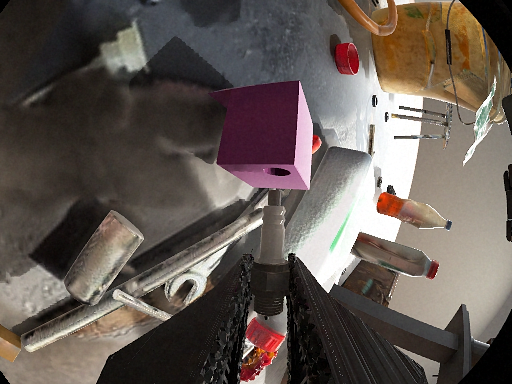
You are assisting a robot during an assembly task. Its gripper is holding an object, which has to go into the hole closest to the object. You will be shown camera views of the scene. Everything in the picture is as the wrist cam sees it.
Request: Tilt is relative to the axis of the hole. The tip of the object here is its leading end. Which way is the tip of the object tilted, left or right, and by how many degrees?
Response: Left, 4 degrees

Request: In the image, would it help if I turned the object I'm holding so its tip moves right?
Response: Yes

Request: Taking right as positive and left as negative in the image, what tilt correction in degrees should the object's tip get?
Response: 4°

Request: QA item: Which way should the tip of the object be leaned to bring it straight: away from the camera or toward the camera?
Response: The tip should be leaned 5° away from the camera.

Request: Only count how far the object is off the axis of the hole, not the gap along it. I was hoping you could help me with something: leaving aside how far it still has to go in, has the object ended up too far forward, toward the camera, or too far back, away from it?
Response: back

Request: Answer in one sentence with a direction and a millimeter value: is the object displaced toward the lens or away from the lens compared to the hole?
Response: It is displaced 4.6 mm away from the lens.
